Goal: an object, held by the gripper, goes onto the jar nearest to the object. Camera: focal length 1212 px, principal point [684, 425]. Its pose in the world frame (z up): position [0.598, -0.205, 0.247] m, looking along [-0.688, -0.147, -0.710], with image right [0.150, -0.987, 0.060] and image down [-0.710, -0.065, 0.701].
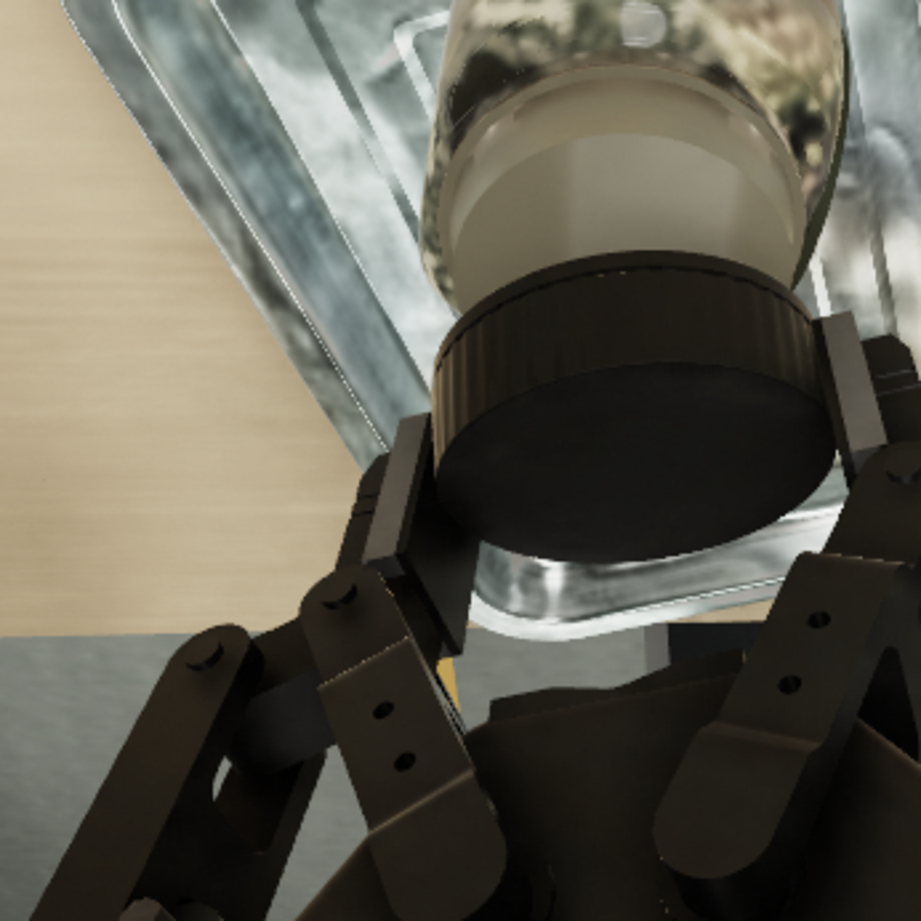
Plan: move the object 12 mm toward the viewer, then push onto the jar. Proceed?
No. Tilt the object's back end 4 deg to the left and 14 deg toward the viewer, pivoting on its leading end. Then make that move, and guide it straight on.
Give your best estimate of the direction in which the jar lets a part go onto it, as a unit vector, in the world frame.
[0.00, 0.00, -1.00]
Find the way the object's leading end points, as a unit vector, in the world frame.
[0.23, 0.10, -0.97]
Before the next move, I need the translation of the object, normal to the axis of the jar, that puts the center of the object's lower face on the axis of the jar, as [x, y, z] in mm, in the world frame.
[12.2, 1.9, 0.0]
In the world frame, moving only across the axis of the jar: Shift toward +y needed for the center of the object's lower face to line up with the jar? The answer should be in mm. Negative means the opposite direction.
2
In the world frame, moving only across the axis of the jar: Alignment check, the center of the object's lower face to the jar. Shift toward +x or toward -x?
+x
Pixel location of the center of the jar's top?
[624, 283]
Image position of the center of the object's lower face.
[628, 374]
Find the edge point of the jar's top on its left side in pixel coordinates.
[452, 289]
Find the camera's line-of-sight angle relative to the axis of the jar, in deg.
38 deg
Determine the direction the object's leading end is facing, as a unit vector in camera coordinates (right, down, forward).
[-0.13, -0.85, 0.52]
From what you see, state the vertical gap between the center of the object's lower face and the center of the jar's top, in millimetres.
8 mm
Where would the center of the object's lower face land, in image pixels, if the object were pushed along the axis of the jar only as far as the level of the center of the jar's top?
[627, 341]
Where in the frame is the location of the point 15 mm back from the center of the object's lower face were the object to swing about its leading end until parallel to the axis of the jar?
[631, 438]
